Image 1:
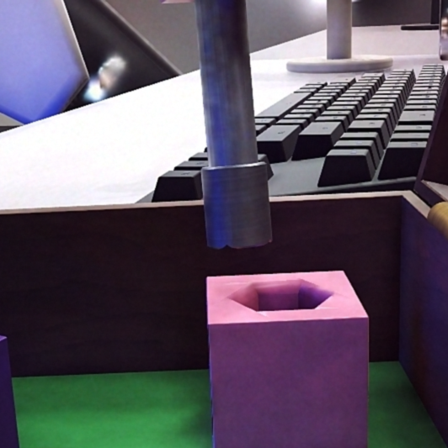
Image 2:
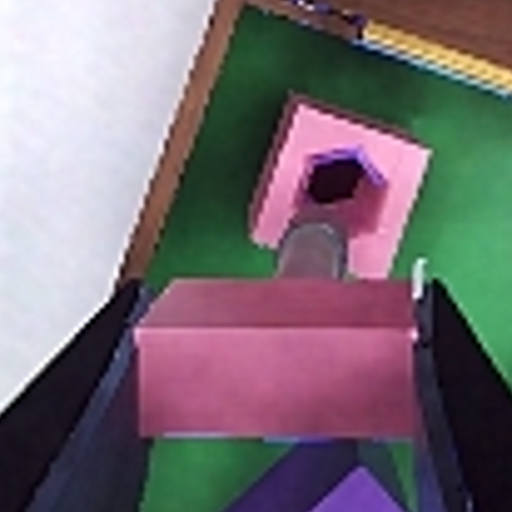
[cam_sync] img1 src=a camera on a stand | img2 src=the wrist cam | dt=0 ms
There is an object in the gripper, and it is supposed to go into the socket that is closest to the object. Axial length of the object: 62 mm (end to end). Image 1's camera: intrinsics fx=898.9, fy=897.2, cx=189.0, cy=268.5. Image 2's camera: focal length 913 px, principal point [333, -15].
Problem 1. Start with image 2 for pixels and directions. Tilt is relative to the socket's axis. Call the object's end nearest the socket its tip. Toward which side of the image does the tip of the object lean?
Right

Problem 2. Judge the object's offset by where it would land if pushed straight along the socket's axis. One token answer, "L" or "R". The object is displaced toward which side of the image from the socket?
L

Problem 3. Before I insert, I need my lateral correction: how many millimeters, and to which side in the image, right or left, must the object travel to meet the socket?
5.1 mm, right

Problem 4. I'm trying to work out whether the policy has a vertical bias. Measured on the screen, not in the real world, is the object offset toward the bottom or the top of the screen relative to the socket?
Bottom

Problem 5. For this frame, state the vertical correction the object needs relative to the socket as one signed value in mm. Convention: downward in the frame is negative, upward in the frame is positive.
+5.3 mm
